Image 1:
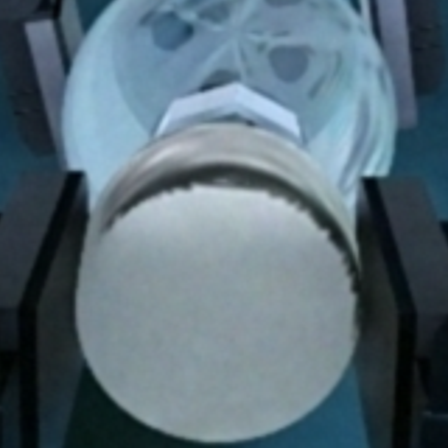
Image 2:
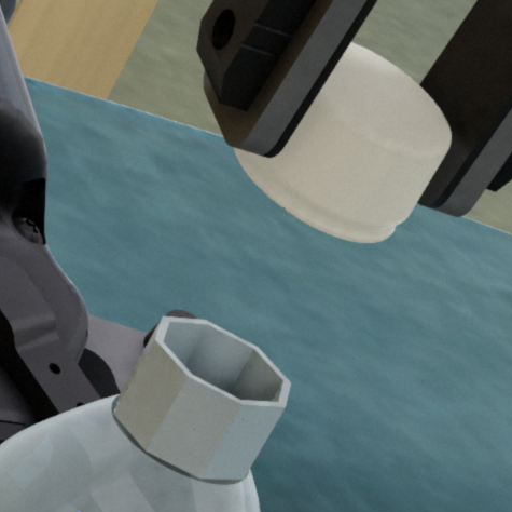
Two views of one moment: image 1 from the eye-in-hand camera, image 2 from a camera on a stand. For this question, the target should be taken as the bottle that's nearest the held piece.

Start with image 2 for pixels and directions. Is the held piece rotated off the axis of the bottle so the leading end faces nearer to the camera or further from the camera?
Further
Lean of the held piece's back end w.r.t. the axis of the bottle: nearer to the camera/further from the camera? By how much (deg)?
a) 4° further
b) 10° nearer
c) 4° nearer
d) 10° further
c
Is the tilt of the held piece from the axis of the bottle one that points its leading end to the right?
No
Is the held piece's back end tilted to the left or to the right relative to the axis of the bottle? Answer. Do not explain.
Right
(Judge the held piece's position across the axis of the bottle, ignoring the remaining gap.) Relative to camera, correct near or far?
Near
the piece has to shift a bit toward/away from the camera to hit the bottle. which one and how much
toward, 2.1 mm
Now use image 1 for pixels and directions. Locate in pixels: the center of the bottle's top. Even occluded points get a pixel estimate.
(226, 191)
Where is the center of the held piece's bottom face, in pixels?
(220, 244)
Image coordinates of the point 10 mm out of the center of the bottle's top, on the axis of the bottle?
(225, 211)
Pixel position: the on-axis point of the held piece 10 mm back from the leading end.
(220, 279)
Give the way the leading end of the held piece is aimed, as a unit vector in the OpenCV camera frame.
[-0.03, -0.22, 0.98]
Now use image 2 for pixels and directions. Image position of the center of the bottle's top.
(224, 361)
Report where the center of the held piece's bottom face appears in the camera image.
(313, 182)
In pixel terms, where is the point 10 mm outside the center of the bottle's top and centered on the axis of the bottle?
(251, 311)
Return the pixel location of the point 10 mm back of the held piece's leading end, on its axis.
(345, 134)
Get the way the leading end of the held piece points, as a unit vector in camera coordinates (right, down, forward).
[-0.52, 0.73, 0.44]
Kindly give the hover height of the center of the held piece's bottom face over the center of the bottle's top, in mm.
33.8
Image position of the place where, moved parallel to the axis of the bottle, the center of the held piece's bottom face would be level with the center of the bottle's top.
(218, 351)
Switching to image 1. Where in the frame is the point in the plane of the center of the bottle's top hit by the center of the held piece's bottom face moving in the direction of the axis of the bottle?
(225, 173)
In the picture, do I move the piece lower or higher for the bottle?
Move it lower in the picture.
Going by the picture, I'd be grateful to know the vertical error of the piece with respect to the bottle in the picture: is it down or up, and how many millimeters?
Up, 2.6 mm
